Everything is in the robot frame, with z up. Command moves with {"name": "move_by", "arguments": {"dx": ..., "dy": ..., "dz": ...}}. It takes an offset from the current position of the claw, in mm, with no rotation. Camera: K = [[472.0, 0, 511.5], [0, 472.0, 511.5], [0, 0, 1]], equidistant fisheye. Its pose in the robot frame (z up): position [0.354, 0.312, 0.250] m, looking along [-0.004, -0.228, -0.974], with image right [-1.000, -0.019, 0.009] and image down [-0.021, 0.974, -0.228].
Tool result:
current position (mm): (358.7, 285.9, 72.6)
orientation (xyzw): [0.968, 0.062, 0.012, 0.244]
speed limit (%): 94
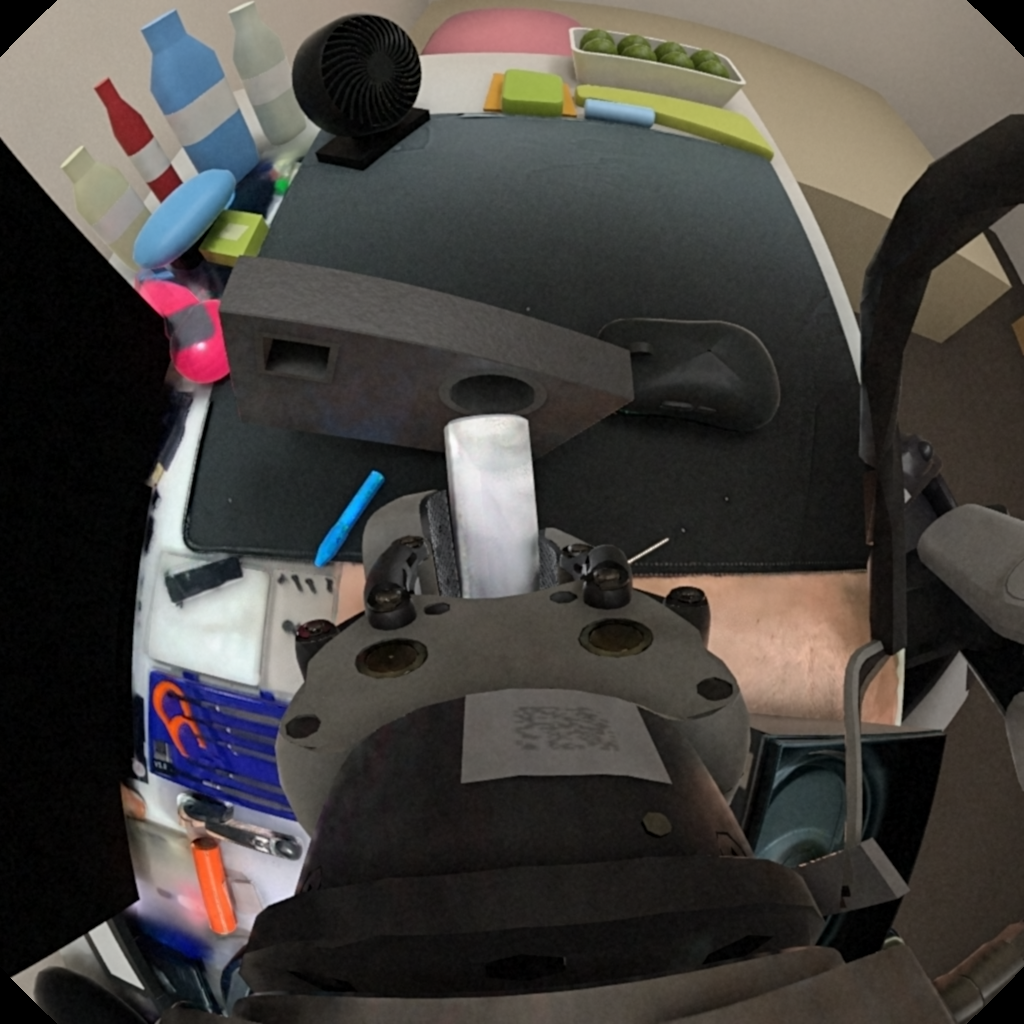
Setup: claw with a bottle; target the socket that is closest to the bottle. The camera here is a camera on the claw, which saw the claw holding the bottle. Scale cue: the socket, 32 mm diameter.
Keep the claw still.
{"name": "move_by", "arguments": {"dx": 0.0, "dy": 0.0, "dz": 0.0}}

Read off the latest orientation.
[0.968, 0.062, 0.012, 0.244]

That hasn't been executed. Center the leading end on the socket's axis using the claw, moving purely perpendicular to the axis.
{"name": "move_by", "arguments": {"dx": -2.4, "dy": 0.0, "dz": 1.7}}
